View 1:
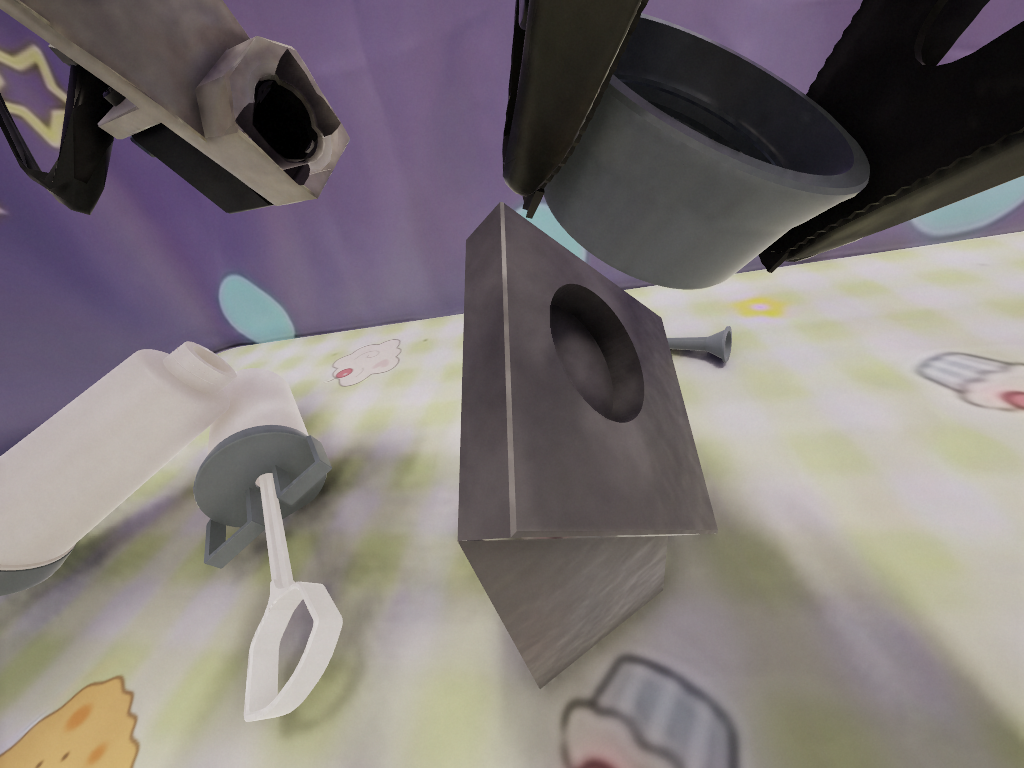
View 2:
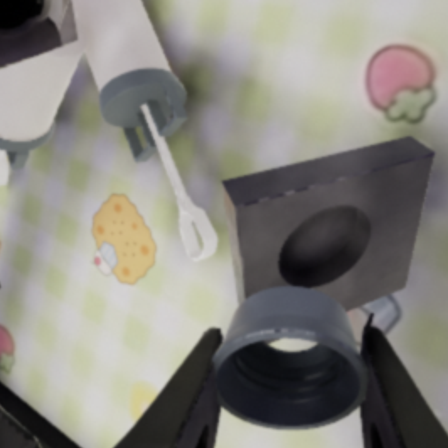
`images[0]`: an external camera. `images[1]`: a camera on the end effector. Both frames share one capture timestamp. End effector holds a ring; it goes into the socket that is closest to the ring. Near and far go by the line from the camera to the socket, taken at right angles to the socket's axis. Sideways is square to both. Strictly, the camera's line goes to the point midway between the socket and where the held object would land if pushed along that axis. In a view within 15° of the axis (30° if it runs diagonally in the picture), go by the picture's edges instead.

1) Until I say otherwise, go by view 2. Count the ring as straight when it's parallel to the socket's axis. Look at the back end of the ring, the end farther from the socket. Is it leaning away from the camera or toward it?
Toward it
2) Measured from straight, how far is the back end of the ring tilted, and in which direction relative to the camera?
14°, toward the camera
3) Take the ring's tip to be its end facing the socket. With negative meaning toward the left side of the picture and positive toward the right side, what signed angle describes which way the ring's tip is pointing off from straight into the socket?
+23°
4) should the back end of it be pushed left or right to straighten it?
right
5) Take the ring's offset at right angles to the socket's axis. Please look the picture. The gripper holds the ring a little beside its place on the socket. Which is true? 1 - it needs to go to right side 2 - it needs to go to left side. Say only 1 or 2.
1
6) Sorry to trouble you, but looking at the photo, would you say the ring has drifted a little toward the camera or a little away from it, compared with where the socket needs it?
toward
